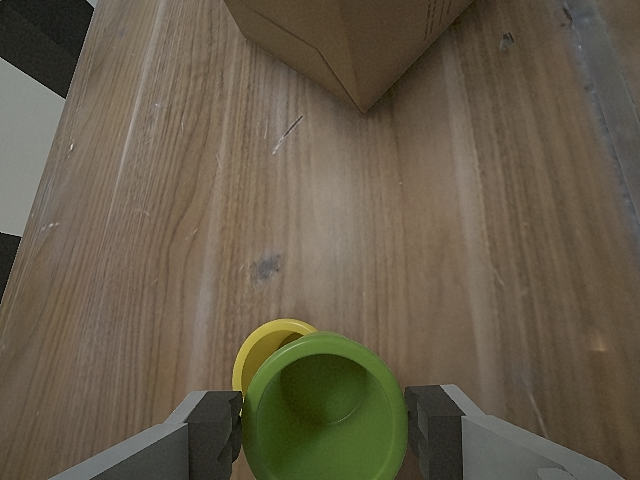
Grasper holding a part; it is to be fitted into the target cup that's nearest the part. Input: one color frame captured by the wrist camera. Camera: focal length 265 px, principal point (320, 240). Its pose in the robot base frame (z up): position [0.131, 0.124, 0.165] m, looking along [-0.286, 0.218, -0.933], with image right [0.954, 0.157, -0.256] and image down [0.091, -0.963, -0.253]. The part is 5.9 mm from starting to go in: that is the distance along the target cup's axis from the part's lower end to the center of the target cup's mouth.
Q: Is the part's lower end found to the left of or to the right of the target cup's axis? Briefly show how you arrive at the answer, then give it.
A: Leading end at (323, 377), target cup at (282, 379)
Gap along the axis ≈ 5.9 mm
Pushed straight in, it lands at (326, 374)
Its miss has a component of 43.8 px to the right
Scale that way ≈ 2.06 px/mm
Offset = 43.8 / 2.06 = 21.3 mm
So: Right
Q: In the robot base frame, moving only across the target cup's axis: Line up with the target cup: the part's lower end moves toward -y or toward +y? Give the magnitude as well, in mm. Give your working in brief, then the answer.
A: Move to the right ≈ -21.3 mm, along [0.99, 0.16, 0.00]
Move toward the bottom of the picture ≈ 3.6 mm, along [0.16, -0.99, 0.00]
y: -21.3 × 0.16 + 3.6 × -0.99 = -7.0 mm
So: -y, 7.0 mm
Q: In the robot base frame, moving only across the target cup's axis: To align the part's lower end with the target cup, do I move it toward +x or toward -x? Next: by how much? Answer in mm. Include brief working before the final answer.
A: Move to the right ≈ -21.3 mm, along [0.99, 0.16, 0.00]
Move toward the bottom of the picture ≈ 3.6 mm, along [0.16, -0.99, 0.00]
x: -21.3 × 0.99 + 3.6 × 0.16 = -20.5 mm
So: -x, 20.5 mm
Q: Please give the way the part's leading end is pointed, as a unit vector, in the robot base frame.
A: [-0.27, 0.11, -0.96]
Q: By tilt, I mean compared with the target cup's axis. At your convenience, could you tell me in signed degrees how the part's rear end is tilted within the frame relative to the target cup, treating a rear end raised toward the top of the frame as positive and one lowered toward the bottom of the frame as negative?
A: -9°
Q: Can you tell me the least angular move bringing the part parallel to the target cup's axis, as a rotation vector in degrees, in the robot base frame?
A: [-6, -16, 0]
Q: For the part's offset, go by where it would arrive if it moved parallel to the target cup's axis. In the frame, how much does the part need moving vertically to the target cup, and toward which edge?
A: 3.6 mm, toward the bottom edge
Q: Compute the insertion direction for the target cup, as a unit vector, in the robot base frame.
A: [0.00, 0.00, -1.00]
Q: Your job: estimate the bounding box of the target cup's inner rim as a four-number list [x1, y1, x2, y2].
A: [240, 330, 328, 434]
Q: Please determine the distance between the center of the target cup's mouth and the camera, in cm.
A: 14.3 cm
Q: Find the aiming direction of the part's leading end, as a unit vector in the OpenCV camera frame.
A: [0.01, 0.11, 0.99]
